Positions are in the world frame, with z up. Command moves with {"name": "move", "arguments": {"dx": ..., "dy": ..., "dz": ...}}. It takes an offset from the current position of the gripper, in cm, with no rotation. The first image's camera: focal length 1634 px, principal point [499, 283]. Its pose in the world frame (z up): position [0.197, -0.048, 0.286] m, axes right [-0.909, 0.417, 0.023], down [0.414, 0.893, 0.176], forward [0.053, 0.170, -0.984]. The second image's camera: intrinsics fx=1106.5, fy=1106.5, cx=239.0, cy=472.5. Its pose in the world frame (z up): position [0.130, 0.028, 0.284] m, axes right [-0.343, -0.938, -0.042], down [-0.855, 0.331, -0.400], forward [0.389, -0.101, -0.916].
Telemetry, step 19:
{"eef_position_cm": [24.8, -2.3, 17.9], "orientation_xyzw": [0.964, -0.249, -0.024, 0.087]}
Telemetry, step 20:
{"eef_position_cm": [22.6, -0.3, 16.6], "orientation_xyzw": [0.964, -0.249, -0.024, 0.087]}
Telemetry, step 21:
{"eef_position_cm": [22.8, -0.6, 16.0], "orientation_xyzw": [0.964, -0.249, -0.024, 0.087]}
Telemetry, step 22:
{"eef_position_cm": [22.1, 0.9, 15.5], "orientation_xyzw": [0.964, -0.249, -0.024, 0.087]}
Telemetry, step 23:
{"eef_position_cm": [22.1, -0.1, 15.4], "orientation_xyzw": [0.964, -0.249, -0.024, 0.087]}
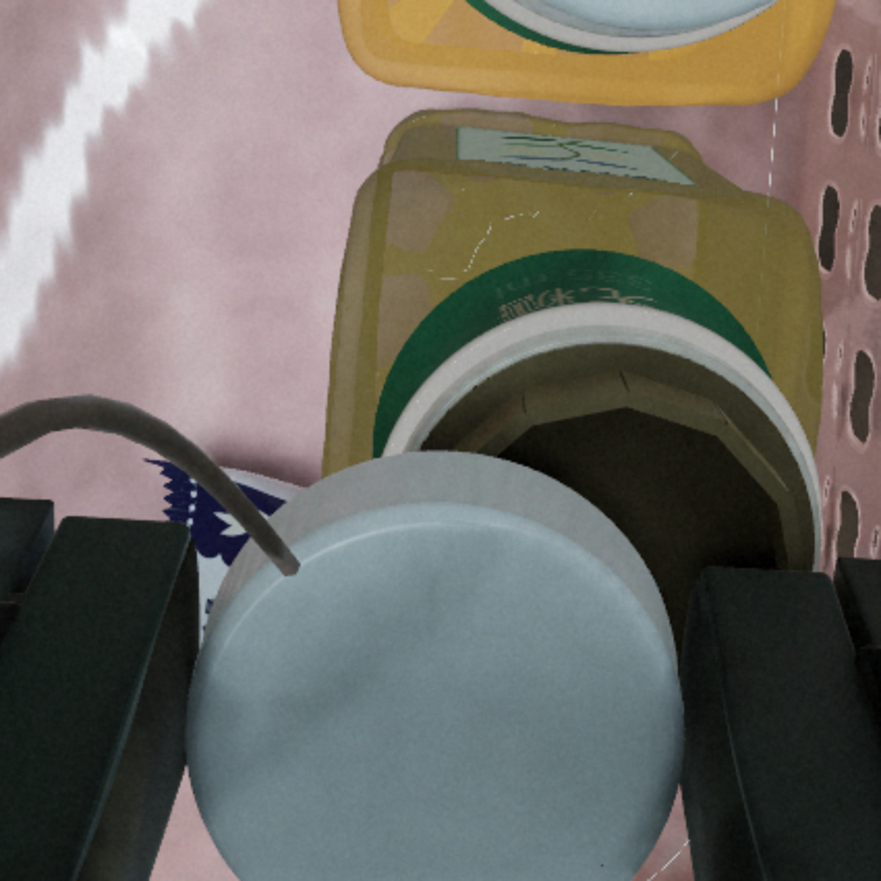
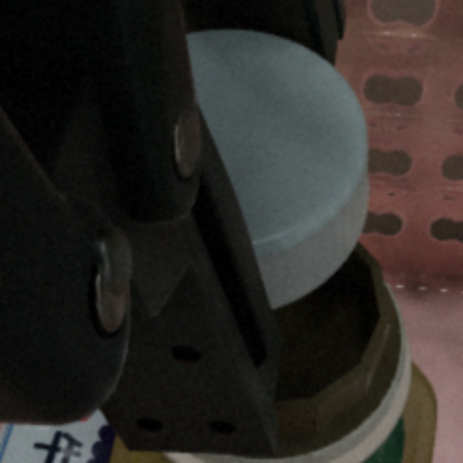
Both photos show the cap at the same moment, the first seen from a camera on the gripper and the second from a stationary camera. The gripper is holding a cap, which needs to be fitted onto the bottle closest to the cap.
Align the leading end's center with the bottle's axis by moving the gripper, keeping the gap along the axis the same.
{"name": "move", "arguments": {"dx": -1.6, "dy": 0.0, "dz": 0.0}}
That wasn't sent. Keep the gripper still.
{"name": "move", "arguments": {"dx": 0.0, "dy": 0.0, "dz": 0.0}}
